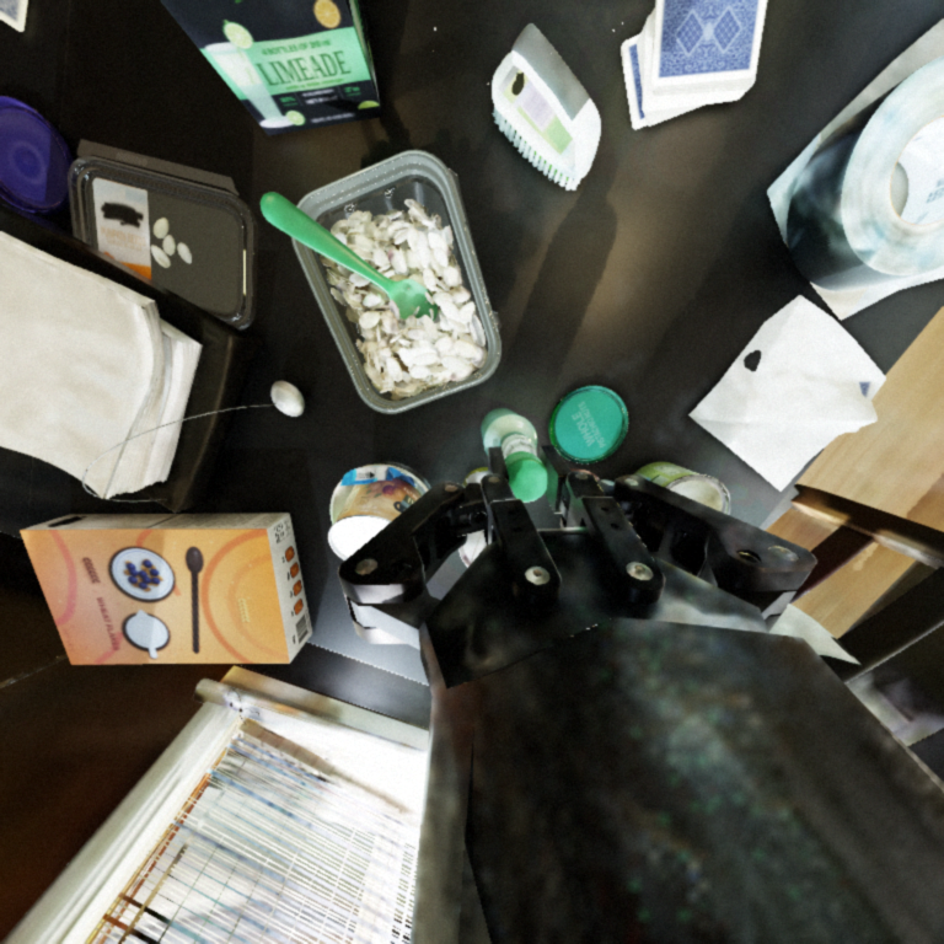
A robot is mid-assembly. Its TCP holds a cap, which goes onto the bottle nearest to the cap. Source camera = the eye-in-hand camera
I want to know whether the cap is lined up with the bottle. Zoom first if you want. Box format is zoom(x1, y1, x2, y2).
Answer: zoom(460, 380, 590, 510)
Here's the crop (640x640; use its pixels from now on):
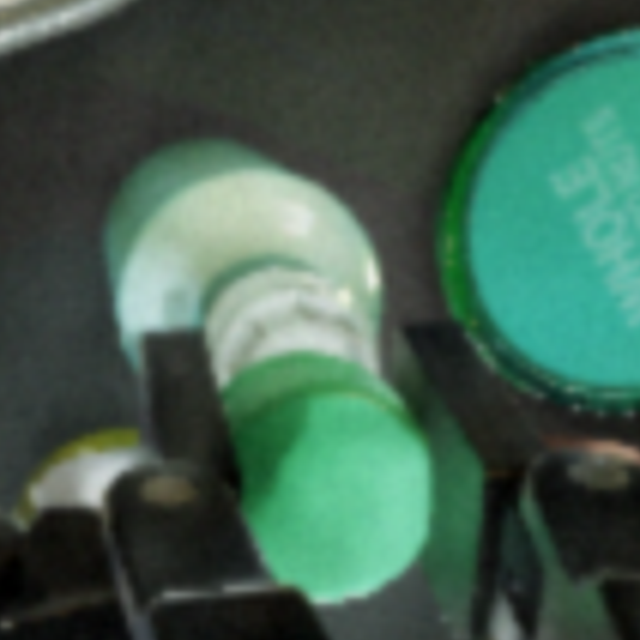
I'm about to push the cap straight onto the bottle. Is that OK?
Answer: Not yet. Move the cap 5.9 mm right. Then guide it straight on.
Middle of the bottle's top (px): (311, 391)
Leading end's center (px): (298, 450)
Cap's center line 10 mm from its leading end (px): (312, 472)
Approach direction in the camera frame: [0.00, -0.27, 0.96]
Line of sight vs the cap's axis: 17°
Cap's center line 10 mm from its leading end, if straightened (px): (312, 474)
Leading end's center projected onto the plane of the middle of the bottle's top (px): (267, 397)
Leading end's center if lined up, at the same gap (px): (348, 443)
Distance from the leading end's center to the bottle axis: 6.0 mm
